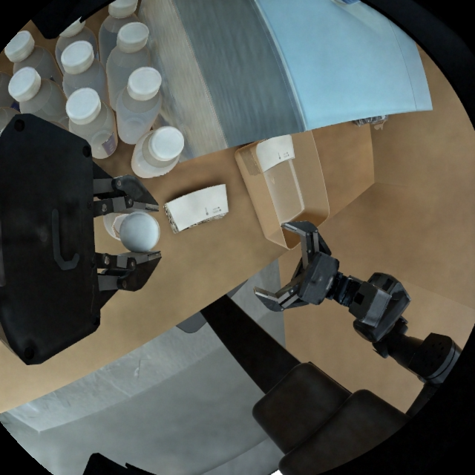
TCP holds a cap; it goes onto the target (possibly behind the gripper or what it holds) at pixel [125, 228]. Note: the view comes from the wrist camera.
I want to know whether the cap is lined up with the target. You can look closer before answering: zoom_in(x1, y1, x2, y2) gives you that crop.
zoom_in(100, 170, 200, 270)
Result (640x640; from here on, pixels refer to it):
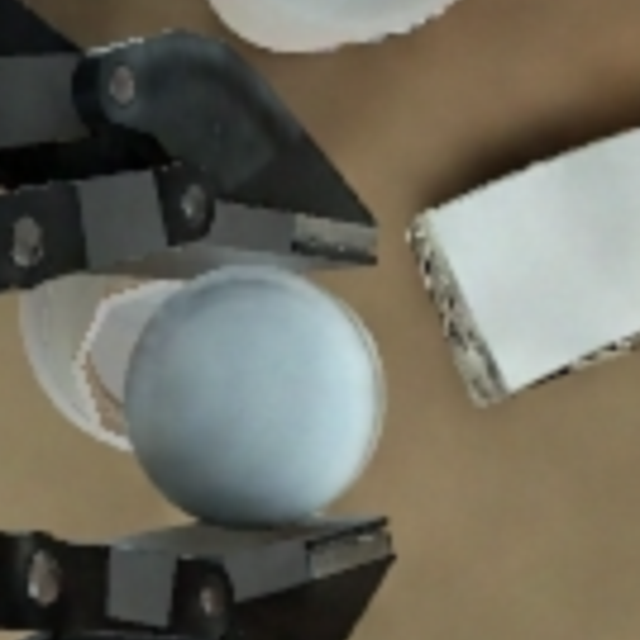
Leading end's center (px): (264, 397)
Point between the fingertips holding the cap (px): (285, 396)
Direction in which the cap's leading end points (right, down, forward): [-0.33, -0.03, 0.94]
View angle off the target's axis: 12 deg
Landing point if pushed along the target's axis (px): (255, 370)

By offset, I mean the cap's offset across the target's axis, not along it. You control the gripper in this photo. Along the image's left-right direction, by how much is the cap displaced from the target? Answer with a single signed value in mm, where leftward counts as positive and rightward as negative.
-13.1 mm

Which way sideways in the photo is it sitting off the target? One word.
right

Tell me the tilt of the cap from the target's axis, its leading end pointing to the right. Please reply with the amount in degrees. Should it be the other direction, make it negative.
10

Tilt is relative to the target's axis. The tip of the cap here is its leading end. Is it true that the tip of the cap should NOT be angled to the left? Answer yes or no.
no

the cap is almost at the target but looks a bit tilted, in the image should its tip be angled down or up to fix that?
its tip should be angled up.

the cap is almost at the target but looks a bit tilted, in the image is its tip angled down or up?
its tip is angled down.
